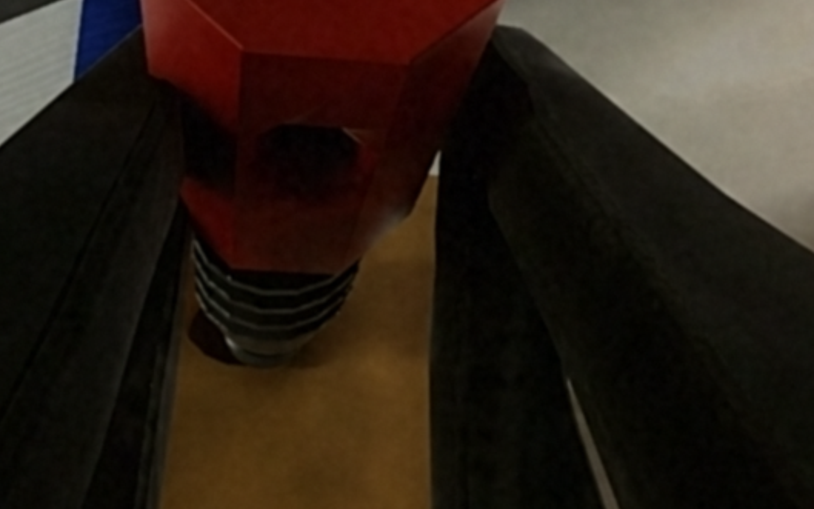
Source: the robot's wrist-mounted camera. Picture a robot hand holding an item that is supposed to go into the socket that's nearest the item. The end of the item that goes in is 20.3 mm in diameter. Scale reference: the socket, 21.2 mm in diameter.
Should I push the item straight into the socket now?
No. Tilt the item's back end 8.4° down in the image, pivoting on its leading end. Shift the item 3.1 mm left and 5.7 mm up in the image. Then push it straight in.
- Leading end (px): (263, 331)
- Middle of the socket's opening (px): (244, 297)
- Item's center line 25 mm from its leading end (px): (274, 260)
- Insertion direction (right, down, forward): [-0.08, 0.42, 0.91]
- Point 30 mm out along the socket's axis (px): (248, 233)
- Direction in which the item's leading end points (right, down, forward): [-0.10, 0.54, 0.83]
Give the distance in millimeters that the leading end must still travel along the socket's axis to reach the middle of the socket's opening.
Unclear from nearly end-on: probably 0 to 10 mm. A side view would help.
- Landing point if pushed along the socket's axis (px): (263, 333)
